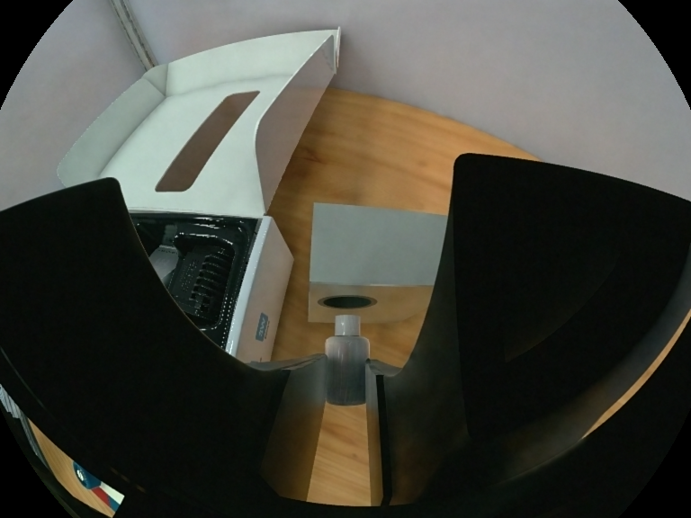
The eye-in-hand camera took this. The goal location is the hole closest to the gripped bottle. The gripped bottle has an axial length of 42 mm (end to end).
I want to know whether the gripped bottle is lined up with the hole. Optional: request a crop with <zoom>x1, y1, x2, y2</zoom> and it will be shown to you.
<zoom>220, 260, 410, 450</zoom>
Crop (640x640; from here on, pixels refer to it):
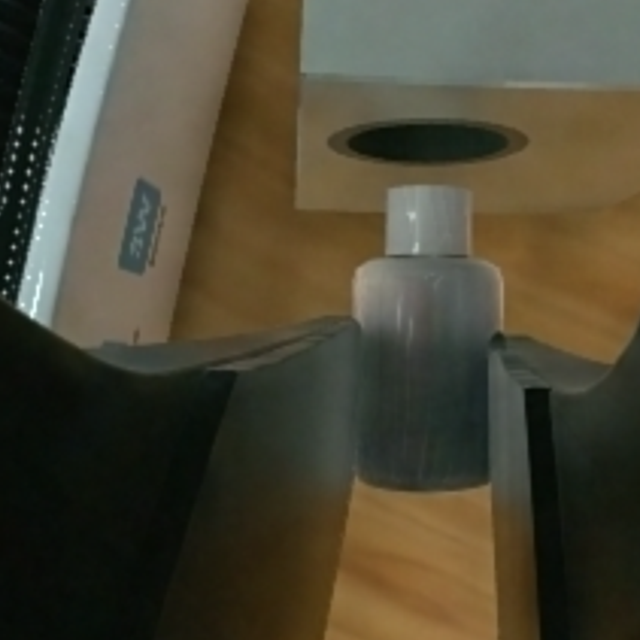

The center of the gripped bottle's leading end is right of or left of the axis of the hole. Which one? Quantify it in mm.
0 mm

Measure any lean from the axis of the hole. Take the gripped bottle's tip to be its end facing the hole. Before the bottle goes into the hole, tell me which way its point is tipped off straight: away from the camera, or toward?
Toward

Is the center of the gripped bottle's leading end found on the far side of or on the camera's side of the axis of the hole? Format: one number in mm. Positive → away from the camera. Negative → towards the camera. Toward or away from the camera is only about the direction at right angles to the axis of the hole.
4
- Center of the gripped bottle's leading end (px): (428, 190)
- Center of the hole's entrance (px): (428, 144)
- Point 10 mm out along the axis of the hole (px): (428, 216)
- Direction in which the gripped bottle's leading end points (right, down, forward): [0.01, -0.94, 0.34]
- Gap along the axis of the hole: 6 mm
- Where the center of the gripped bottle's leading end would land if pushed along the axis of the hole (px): (428, 151)
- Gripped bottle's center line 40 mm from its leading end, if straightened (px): (431, 475)
